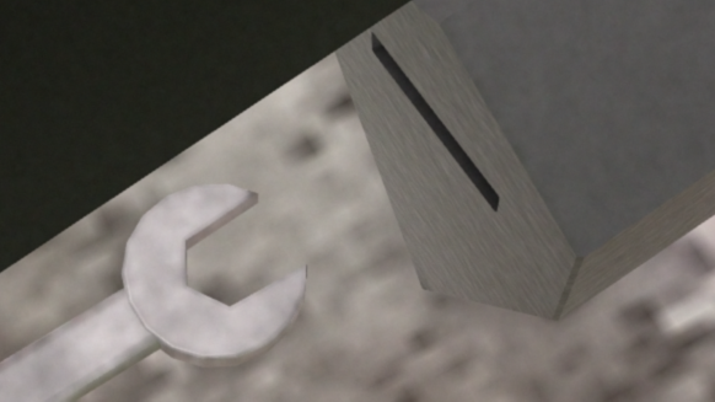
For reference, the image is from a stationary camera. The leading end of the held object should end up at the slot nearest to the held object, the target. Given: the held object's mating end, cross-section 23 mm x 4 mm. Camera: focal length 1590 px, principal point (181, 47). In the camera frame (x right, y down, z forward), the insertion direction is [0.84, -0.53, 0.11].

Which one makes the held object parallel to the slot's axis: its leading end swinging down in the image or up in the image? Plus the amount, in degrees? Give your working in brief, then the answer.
Leading end at (282, 232)
30 mm back along its center line: (76, 357)
If it were straight, that would be at (80, 365)
The difference has a component of 8.4 px up in the image
At about 8.25 px/mm, that's 8.4 / 8.25 = 1.0 mm
Its tail end leans asin(1.0 / 30) = 2° that way, so its leading end points down in the image
Final answer: 2 degrees up

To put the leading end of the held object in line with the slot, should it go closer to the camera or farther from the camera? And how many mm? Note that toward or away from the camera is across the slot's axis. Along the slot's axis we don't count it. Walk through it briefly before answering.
Leading end at (282, 232), slot at (433, 121)
Gap along the axis ≈ 21.2 mm
Pushed straight in, it lands at (421, 141)
Its miss has a component of 21.2 px farther from the camera
Scale that way ≈ 1.72 px/mm
Offset = 21.2 / 1.72 = 12.3 mm
Final answer: 12.3 mm closer

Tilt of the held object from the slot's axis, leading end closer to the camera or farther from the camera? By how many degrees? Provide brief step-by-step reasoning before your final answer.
If it were straight, the held object would be seen about 84° from end-on
It's seen about 77° from end-on
Its tail end leans 84 - 77 = 7° closer to the camera, so its leading end points farther from the camera
Final answer: 7 degrees farther

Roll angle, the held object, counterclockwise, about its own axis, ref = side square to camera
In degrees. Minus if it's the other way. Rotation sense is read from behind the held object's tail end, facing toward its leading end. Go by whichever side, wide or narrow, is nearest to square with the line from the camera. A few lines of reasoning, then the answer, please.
Across its leading end, its midline runs from (250, 186) to (315, 279)
Square to the camera, that would run from (251, 182) to (313, 283)
So it's rolled about 17° counterclockwise
Final answer: 17

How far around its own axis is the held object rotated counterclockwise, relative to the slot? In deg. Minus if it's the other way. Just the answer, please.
1

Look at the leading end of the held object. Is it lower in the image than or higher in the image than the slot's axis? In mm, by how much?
1.3 mm lower
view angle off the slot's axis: 77 degrees
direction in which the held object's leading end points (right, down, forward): [0.85, -0.48, 0.23]
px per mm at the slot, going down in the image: 8.4
